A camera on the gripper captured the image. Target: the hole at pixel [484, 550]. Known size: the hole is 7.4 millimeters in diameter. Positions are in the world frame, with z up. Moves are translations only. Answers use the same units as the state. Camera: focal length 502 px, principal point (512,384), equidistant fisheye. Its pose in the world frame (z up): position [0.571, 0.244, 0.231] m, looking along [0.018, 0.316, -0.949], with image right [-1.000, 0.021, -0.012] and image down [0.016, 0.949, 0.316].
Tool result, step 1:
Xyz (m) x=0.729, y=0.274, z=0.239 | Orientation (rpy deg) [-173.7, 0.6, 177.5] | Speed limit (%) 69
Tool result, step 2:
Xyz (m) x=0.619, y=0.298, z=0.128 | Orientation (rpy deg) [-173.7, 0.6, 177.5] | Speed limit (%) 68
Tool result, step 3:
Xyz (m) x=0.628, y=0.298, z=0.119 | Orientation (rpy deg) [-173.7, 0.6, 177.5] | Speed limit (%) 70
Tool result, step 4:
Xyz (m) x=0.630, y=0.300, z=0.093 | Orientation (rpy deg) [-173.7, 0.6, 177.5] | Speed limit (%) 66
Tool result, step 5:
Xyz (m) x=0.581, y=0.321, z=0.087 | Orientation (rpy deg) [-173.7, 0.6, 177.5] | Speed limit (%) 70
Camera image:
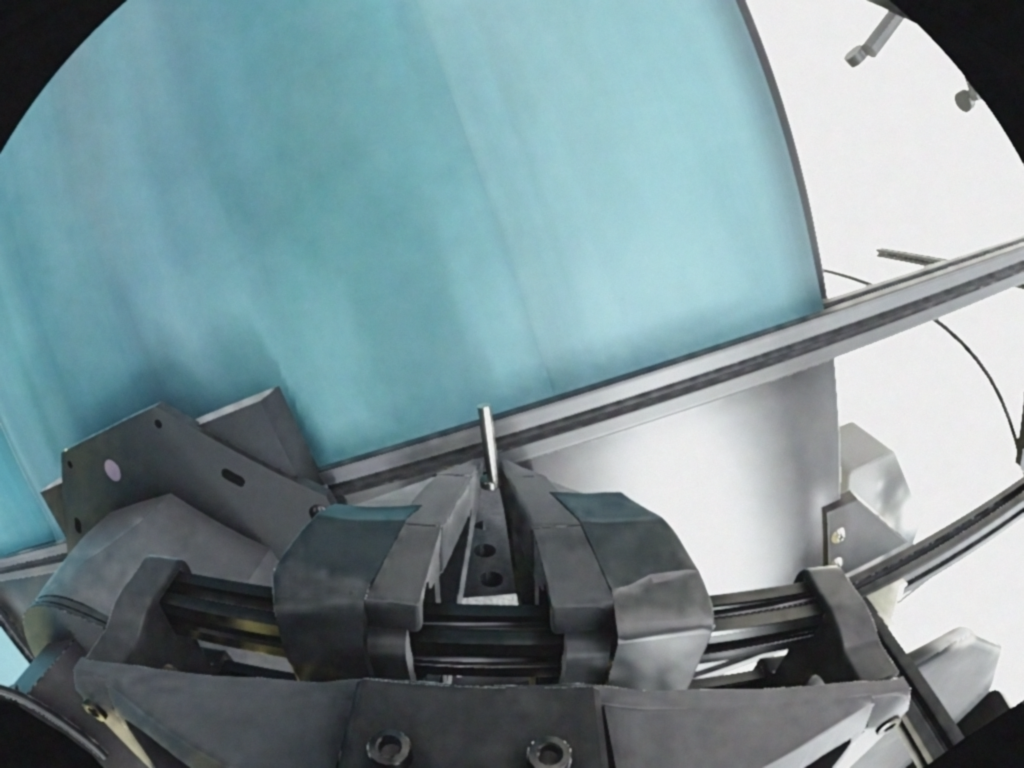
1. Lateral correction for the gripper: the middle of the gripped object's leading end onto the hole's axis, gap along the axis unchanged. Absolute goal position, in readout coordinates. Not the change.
x=0.582, y=0.321, z=0.094

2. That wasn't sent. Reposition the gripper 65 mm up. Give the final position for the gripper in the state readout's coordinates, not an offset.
x=0.581, y=0.321, z=0.152

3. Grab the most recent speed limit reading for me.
70%
